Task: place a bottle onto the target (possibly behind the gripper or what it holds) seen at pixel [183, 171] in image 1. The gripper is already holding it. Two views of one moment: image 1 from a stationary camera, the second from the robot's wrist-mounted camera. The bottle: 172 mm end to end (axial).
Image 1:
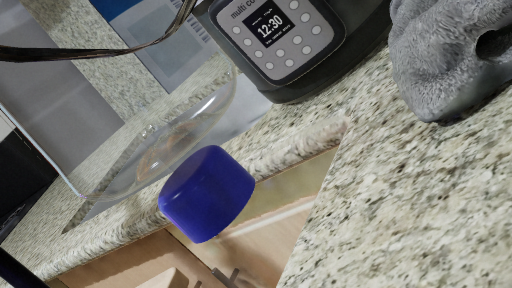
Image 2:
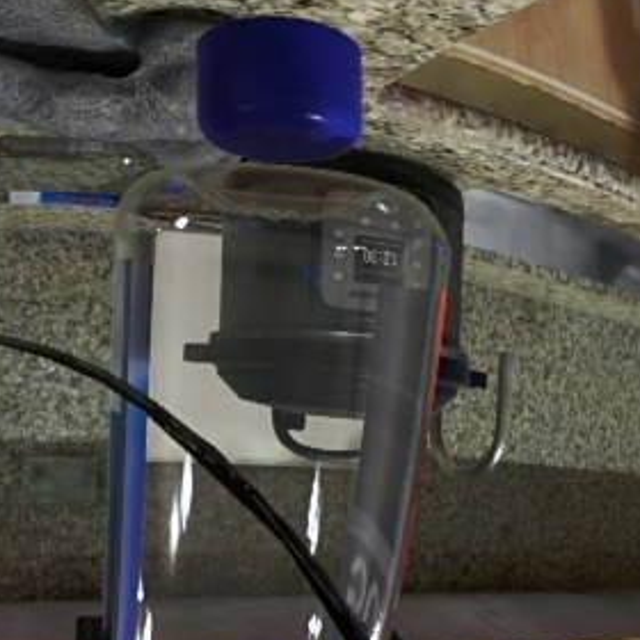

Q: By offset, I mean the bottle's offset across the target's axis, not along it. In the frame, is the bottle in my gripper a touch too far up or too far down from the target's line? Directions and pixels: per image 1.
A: up

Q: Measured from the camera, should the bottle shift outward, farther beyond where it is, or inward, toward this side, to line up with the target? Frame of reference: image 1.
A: Inward

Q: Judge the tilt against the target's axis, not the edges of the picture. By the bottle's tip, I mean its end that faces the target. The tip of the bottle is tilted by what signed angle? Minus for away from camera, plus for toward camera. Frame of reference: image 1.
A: +6°

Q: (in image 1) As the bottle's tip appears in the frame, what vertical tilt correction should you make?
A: Tip tilted up

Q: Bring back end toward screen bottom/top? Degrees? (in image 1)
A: Toward screen bottom, 6°

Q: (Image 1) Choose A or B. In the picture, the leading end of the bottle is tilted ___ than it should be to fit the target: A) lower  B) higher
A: A
